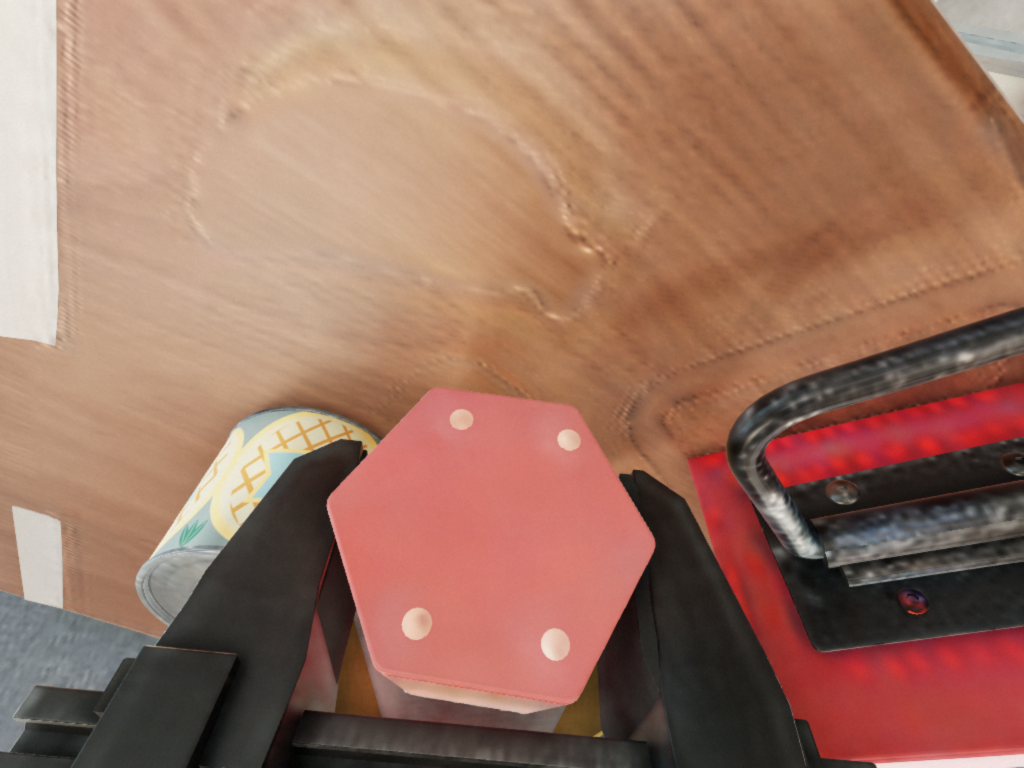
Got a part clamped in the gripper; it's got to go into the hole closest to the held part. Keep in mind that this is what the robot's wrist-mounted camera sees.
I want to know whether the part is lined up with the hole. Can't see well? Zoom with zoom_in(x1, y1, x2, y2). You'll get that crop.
zoom_in(230, 340, 650, 760)
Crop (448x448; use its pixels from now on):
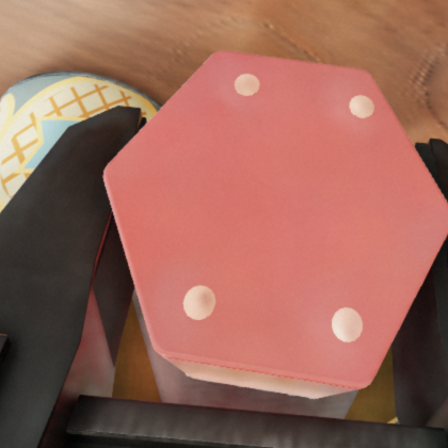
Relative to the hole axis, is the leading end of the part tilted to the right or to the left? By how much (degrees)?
1° right
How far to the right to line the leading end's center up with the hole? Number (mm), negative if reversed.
-0.1
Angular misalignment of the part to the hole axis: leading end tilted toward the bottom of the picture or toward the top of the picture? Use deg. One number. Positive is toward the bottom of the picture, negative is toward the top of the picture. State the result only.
-3
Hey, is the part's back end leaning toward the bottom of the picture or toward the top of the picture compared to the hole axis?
Down
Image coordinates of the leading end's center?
[267, 267]
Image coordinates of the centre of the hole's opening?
[266, 268]
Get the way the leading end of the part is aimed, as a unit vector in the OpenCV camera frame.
[-0.09, 0.55, 0.83]
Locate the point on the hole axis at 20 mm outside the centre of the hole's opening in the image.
[274, 233]
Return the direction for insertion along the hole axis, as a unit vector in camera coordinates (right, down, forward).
[-0.11, 0.59, 0.80]
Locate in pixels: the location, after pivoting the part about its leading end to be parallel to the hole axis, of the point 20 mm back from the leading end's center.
[275, 231]
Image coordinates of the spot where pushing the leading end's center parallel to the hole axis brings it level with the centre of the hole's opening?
[267, 271]
